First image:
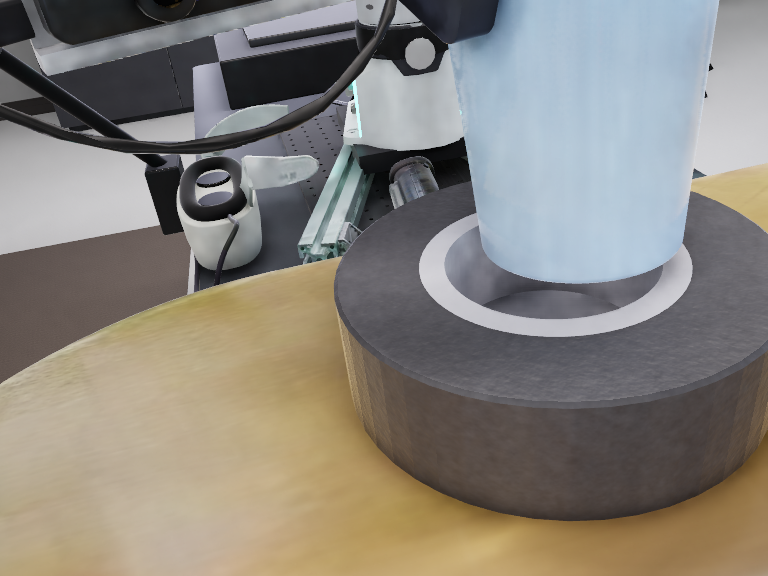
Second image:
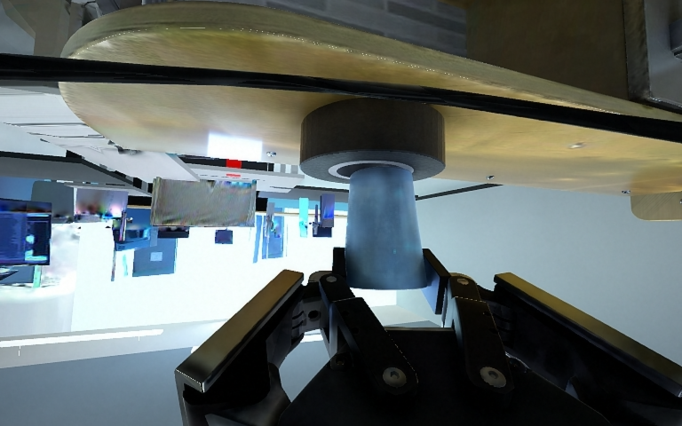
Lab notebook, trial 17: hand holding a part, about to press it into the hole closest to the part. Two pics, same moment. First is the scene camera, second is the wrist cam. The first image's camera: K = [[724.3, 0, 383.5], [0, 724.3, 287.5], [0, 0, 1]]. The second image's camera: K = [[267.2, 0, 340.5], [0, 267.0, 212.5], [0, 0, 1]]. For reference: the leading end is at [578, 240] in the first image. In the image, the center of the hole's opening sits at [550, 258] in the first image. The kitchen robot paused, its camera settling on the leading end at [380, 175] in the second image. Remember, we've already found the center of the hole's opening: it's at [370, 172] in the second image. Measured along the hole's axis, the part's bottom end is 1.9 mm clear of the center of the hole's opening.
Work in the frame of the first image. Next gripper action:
Swing the part's rear end 2° right and 4° closer to the camera, pivoting on its leading end. Shift the part 5.5 mm left and 3.7 mm closer to the camera. Then slide it straight in.
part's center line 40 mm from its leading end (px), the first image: [576, 30]
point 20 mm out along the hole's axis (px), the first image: [550, 163]
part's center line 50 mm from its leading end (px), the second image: [382, 257]
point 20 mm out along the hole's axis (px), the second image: [369, 204]
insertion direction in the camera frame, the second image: [0.02, -1.00, 0.08]
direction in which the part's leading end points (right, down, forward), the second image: [0.00, -0.99, 0.15]
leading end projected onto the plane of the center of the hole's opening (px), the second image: [380, 172]
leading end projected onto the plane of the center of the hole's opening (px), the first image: [578, 249]

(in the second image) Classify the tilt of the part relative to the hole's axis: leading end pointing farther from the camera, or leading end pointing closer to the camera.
farther

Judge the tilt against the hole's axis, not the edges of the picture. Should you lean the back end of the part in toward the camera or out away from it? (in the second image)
away
